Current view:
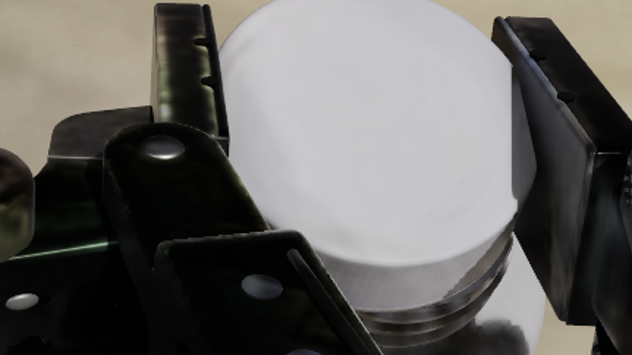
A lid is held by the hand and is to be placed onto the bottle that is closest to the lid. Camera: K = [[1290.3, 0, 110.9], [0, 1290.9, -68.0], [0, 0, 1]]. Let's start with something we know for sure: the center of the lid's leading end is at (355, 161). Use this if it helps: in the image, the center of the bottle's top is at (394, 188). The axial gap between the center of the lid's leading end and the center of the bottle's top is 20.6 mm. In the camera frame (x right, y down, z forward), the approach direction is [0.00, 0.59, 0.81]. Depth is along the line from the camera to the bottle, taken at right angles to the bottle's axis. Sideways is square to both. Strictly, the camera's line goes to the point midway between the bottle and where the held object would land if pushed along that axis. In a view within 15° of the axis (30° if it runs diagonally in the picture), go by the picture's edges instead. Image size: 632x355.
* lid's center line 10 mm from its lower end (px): (369, 117)
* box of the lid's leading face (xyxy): [195, 32, 519, 313]
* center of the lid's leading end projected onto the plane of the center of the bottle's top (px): (333, 228)
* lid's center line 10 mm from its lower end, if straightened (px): (368, 123)
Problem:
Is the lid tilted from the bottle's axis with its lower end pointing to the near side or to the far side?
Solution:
near side
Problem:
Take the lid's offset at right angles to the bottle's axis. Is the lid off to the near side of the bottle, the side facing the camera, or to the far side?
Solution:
near
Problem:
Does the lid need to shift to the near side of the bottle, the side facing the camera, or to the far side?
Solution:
far
